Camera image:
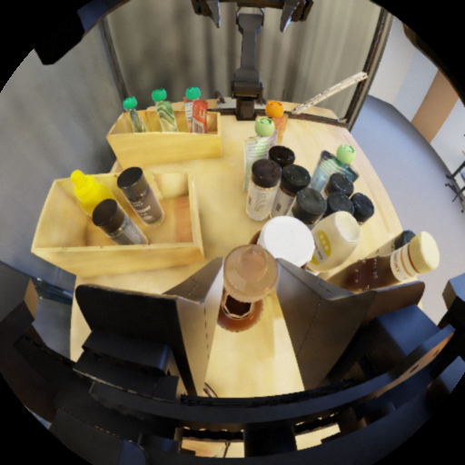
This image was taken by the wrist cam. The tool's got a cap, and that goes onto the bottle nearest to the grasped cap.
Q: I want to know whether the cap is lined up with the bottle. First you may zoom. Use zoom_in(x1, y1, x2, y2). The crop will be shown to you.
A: zoom_in(190, 230, 300, 340)
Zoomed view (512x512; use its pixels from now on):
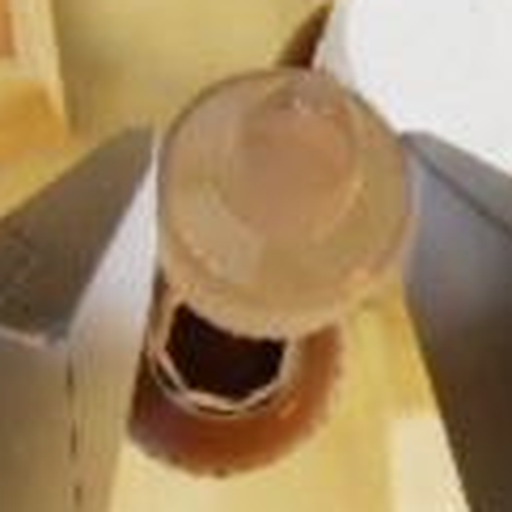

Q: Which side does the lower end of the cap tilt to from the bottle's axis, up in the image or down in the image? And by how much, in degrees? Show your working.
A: Lower end at [270, 225]
30 mm back along its center line: [303, 130]
If it were straight, that would be at [298, 156]
The difference has a component of 26.7 px up in the image
At about 9.75 px/mm, that's 26.7 / 9.75 = 2.7 mm
Its rear end leans asin(2.7 / 30) = 5° that way, so its lower end points down in the image
So: 5° down

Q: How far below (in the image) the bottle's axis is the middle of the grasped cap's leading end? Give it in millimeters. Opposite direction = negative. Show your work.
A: Lower end at [270, 225], bottle at [230, 335]
Gap along the axis ≈ 31.0 mm
Pushed straight on, it lands at [253, 267]
Its miss has a component of 68.0 px up in the image
Scale that way ≈ 6.04 px/mm
Offset = 68.0 / 6.04 = 11.3 mm
So: -11.3

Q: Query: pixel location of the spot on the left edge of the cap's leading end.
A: [151, 224]

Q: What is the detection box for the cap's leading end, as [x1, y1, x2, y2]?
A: [151, 118, 385, 341]

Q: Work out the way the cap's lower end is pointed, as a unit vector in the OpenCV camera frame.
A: [-0.03, 0.53, 0.85]

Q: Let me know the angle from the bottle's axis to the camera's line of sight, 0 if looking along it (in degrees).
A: 6
